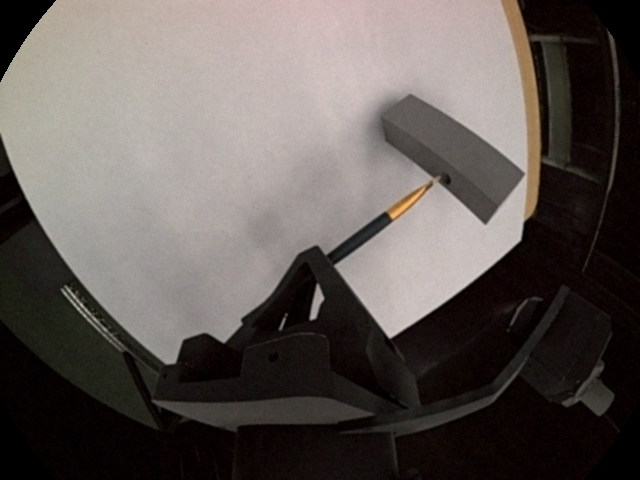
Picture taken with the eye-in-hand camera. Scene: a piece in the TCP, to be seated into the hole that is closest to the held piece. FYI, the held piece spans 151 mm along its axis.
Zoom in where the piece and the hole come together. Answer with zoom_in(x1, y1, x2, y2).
zoom_in(390, 120, 490, 220)
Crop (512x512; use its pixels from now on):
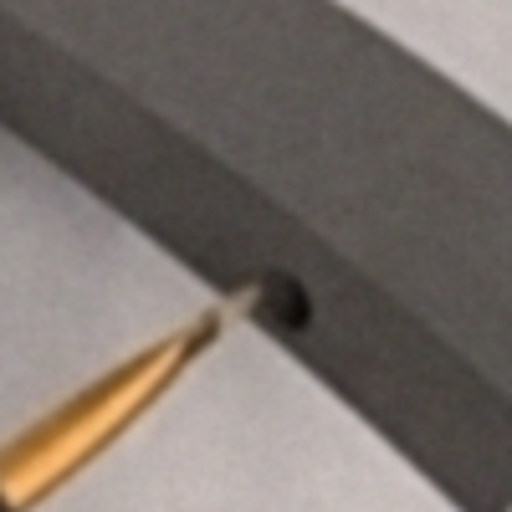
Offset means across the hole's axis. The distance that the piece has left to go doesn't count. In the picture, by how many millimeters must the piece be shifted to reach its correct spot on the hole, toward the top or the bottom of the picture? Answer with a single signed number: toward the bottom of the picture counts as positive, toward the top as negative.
+3.1 mm
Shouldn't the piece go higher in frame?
No
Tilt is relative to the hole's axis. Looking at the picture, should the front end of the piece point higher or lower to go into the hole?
higher
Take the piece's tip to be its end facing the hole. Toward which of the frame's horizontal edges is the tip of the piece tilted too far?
Toward the bottom edge
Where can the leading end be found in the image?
(259, 288)
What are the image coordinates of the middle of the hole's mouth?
(285, 299)
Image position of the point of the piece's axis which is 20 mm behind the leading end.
(141, 381)
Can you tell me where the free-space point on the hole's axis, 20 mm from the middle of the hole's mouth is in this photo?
(176, 401)
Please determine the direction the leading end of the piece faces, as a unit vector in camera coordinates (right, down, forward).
[0.80, -0.59, -0.06]
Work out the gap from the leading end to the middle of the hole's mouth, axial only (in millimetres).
1.7
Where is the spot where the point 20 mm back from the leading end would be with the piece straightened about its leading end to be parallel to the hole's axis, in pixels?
(148, 390)
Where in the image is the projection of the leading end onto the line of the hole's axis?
(276, 308)
